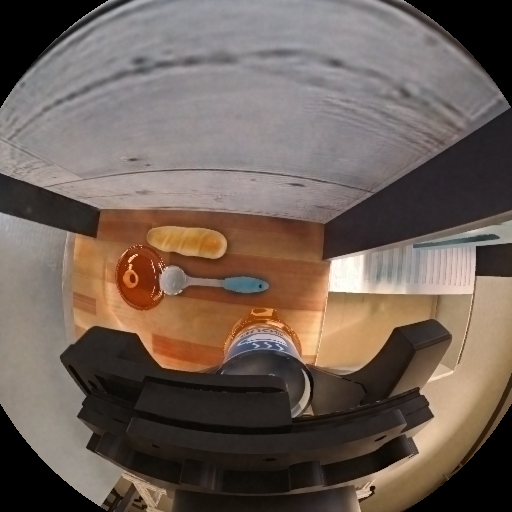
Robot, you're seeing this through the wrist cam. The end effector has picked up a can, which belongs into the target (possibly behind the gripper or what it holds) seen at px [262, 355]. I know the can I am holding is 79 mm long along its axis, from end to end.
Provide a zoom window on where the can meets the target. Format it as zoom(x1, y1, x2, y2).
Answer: zoom(190, 250, 330, 390)
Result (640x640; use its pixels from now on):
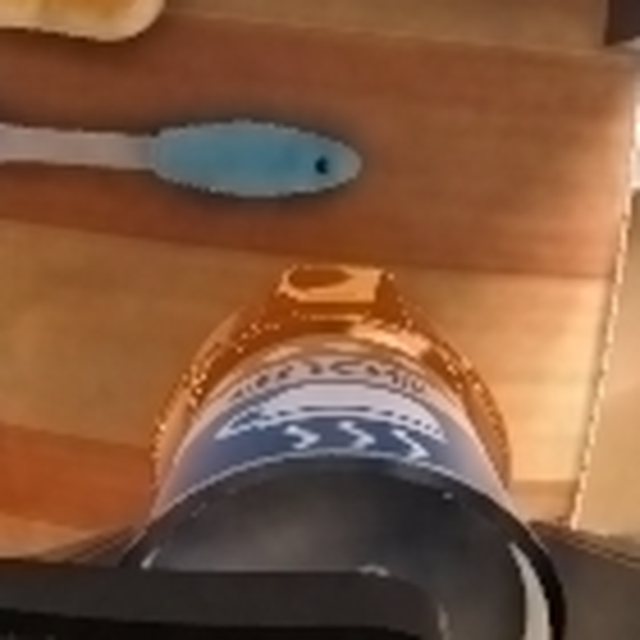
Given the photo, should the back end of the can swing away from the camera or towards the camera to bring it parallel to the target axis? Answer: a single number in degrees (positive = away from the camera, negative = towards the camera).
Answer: +4
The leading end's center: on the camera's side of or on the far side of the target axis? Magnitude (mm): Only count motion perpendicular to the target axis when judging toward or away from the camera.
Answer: 6.2 mm to the camera's side
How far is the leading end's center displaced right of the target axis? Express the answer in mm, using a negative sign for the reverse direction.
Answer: +0.2
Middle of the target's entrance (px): (330, 481)
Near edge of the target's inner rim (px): (325, 318)
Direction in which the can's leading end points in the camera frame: [0.02, 0.11, 0.99]
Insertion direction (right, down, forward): [0.02, 0.03, 1.00]
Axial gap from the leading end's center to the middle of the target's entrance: 8.3 mm
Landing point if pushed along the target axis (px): (330, 457)
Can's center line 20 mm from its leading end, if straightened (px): (331, 514)
